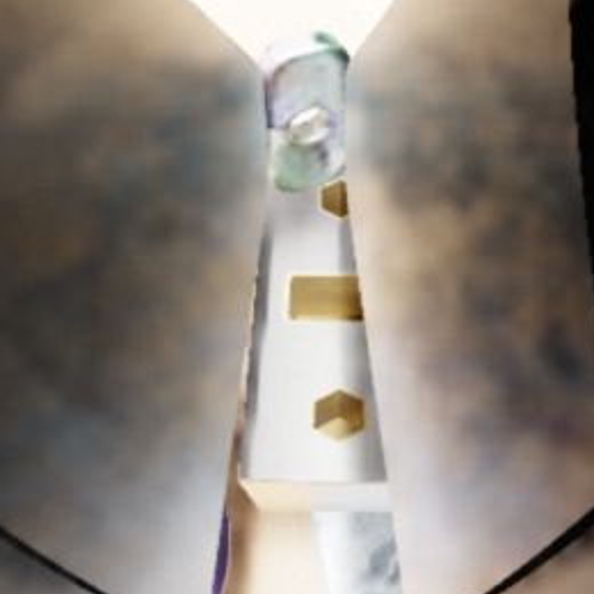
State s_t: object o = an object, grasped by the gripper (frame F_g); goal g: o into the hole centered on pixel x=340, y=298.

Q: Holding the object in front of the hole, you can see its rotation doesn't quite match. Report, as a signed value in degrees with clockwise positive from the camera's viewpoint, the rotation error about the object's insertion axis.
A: -24 degrees
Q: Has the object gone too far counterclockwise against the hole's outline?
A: Yes
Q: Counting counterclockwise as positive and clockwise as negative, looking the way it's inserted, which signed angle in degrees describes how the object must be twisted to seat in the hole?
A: -24°
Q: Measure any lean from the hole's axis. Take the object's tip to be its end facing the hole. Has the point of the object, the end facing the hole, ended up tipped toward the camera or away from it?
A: Toward the camera
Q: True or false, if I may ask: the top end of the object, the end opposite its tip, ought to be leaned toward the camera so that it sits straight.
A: True
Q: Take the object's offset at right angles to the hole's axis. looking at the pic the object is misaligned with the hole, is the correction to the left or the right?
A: to the right
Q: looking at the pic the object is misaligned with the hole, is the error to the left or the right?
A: to the left
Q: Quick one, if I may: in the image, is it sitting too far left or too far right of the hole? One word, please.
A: left
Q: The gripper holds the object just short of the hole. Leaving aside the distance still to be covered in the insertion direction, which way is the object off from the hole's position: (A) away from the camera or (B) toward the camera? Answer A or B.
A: A
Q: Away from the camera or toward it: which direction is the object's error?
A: Away from the camera.
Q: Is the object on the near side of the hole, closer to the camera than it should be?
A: No
